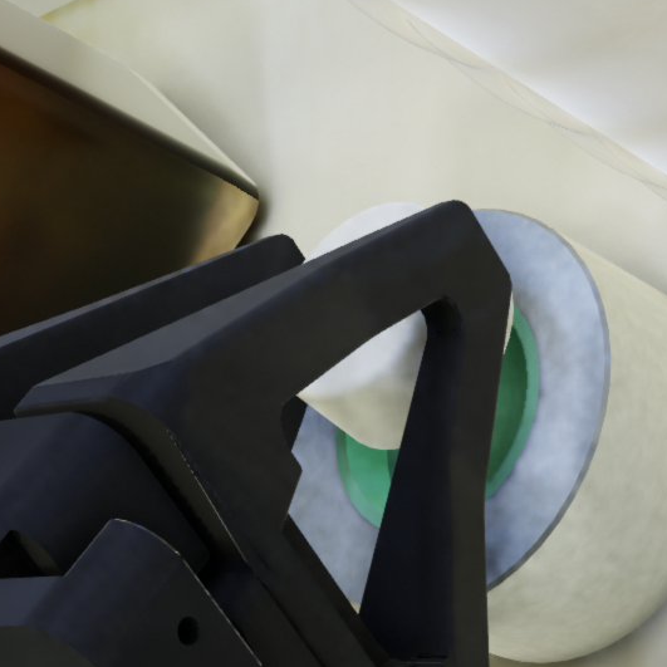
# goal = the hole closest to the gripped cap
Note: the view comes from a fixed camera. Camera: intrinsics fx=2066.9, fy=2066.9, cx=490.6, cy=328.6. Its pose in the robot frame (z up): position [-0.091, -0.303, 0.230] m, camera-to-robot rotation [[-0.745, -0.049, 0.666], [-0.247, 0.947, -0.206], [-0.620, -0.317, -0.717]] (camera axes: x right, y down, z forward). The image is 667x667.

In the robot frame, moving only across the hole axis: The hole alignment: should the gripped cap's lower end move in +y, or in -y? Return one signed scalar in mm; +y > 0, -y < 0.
5.8
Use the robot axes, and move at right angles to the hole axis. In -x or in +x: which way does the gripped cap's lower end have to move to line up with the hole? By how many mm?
+x, 3.5 mm
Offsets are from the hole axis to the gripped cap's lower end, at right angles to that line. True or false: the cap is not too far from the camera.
True
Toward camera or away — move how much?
1.9 mm away from the camera.
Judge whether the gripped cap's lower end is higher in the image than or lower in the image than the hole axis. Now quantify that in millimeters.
higher, 6.5 mm
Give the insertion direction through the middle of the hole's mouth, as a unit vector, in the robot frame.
[0.00, 0.00, -1.00]
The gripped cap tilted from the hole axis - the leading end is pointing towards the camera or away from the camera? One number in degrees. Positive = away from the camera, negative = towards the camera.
-6
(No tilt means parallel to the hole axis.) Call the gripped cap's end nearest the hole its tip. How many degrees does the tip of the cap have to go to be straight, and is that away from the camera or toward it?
6°, away from the camera
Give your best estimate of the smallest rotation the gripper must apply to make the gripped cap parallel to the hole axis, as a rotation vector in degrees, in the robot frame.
[-11, -3, 0]
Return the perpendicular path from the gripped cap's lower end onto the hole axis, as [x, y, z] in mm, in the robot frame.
[3.5, 5.8, 0.0]
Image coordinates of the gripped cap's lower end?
[424, 350]
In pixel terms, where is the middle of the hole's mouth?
[433, 406]
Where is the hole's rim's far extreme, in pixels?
[361, 371]
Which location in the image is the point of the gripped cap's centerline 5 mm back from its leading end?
[400, 332]
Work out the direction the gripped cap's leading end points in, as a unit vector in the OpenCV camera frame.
[0.60, 0.49, 0.63]
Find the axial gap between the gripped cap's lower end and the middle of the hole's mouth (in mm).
8.3 mm
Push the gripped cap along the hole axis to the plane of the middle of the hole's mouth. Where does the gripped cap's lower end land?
[462, 368]
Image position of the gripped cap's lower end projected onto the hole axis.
[394, 389]
